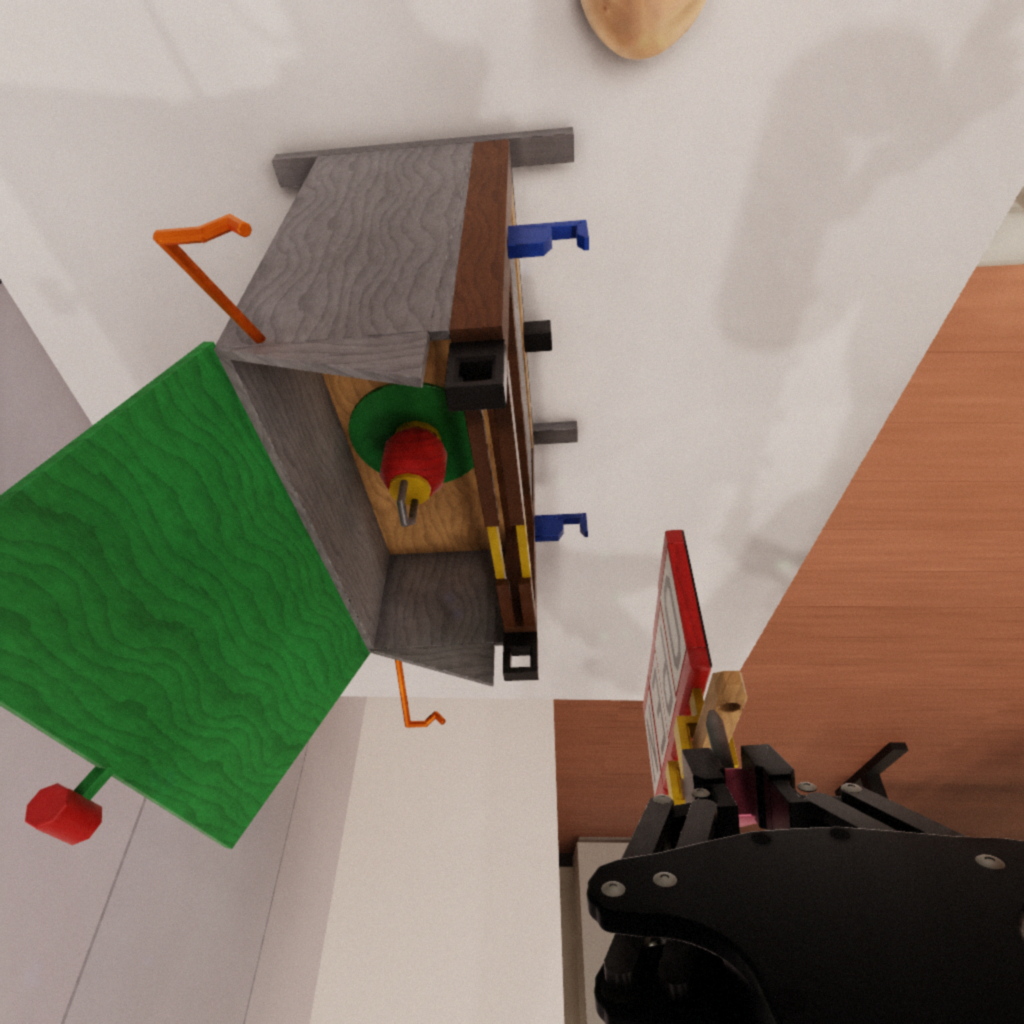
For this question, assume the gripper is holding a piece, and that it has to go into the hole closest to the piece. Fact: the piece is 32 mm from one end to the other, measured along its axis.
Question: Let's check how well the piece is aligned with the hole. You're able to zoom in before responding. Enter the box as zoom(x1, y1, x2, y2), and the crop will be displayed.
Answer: zoom(620, 650, 800, 830)
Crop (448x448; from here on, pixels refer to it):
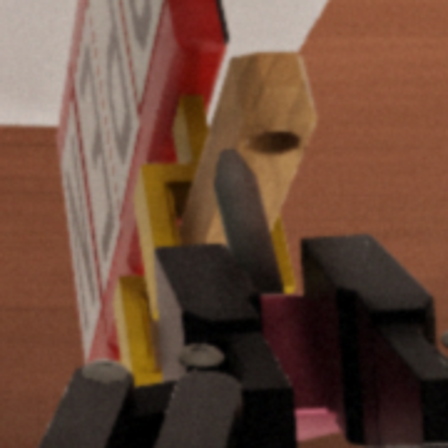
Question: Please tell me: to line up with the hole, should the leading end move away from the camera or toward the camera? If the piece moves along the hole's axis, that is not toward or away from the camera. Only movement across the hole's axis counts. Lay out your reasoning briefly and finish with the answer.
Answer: Leading end at (227, 151), hole at (272, 142)
Gap along the axis ≈ 2.3 mm
Pushed straight in, it lands at (224, 133)
Its miss has a component of 15.5 px toward the camera
Scale that way ≈ 3.35 px/mm
Offset = 15.5 / 3.35 = 4.6 mm
Answer: away
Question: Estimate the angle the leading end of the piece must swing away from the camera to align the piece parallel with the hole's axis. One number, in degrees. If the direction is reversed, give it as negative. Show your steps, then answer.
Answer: Leading end at (227, 151)
20 mm back along its center line: (267, 317)
If it were straight, that would be at (261, 315)
The difference has a component of 3.6 px away from the camera
At about 2.95 px/mm, that's 3.6 / 2.95 = 1.2 mm
Its back end leans asin(1.2 / 20) = 3° that way, so its leading end points toward the camera
Answer: +3
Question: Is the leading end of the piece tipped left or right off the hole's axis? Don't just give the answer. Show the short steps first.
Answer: Leading end at (227, 151)
20 mm back along its center line: (267, 317)
If it were straight, that would be at (261, 315)
The difference has a component of 5.1 px right
At about 8.87 px/mm, that's 5.1 / 8.87 = 0.6 mm
Its back end leans asin(0.6 / 20) = 2° that way, so its leading end points left
Answer: left
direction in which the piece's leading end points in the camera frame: [-0.04, -0.78, 0.62]
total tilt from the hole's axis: 4°
